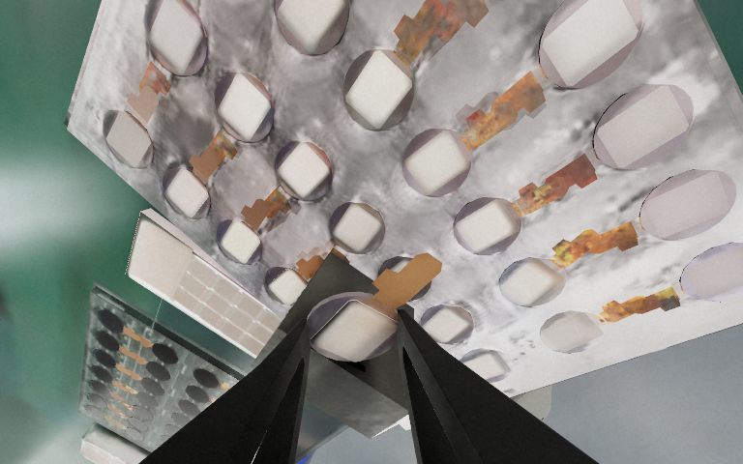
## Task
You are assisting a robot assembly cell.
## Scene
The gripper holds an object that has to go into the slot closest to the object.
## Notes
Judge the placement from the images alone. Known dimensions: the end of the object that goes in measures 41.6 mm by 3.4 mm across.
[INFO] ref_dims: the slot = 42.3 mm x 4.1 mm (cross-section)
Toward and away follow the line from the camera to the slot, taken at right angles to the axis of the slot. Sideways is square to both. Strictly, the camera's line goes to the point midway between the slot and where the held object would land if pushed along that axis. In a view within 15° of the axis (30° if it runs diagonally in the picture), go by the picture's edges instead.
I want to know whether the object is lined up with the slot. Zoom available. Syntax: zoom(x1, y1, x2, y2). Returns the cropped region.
zoom(220, 190, 480, 450)
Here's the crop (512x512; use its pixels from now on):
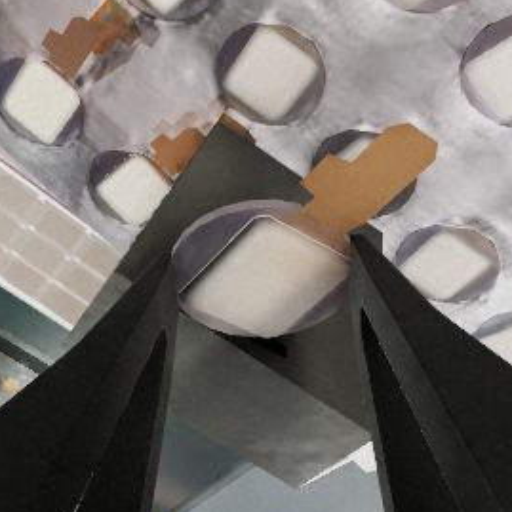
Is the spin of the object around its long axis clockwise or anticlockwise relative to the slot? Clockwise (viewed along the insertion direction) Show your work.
Across its leading end, its midline runs from (186, 314) to (239, 334)
Matched to the slot, that would run from (188, 307) to (238, 341)
So it's rolled about 14° anticlockwise
Final answer: Anticlockwise
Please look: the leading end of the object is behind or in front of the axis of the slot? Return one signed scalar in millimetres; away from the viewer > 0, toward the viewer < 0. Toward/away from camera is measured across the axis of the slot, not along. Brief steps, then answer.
Leading end at (213, 324), slot at (222, 313)
Gap along the axis ≈ 9.2 mm
Pushed straight in, it lands at (195, 343)
Its miss has a component of 40.0 px toward the viewer
Scale that way ≈ 3.4 px/mm
Offset = 40.0 / 3.4 = 11.8 mm
Final answer: -11.8
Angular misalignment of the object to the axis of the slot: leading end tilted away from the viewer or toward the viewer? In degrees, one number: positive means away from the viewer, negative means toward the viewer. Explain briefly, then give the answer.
Leading end at (213, 324)
50 mm back along its center line: (347, 194)
If it were straight, that would be at (337, 195)
The difference has a component of 8.2 px away from the viewer
At about 2.71 px/mm, that's 8.2 / 2.71 = 3.0 mm
Its rear end leans asin(3.0 / 50) = 3° that way, so its leading end points toward the viewer
Final answer: -3
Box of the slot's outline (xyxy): [153, 267, 288, 357]
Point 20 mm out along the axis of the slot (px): (261, 272)
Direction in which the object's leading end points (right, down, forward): [-0.60, 0.71, 0.38]
